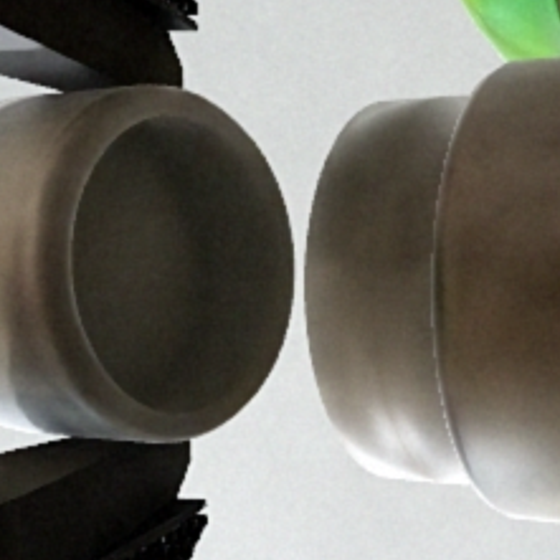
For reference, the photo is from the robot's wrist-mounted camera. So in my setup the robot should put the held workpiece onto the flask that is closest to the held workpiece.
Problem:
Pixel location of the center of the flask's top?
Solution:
[403, 292]

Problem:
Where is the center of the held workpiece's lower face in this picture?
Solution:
[194, 267]

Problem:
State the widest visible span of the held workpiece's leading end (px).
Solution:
355

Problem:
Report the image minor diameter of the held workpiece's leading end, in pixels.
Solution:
251

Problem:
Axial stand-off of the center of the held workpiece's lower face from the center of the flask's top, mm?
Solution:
47 mm

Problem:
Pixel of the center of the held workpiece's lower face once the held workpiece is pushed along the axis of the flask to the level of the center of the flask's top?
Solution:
[440, 265]

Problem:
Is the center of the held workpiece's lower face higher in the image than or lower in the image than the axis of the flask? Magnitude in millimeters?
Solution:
4 mm higher

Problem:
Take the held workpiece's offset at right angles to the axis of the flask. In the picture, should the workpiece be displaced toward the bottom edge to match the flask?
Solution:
Yes

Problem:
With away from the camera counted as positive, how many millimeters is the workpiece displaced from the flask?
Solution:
13 mm

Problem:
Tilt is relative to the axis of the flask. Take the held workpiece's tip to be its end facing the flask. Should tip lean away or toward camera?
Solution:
away

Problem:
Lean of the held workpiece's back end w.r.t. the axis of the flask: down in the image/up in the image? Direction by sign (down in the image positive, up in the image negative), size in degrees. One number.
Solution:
-0.6
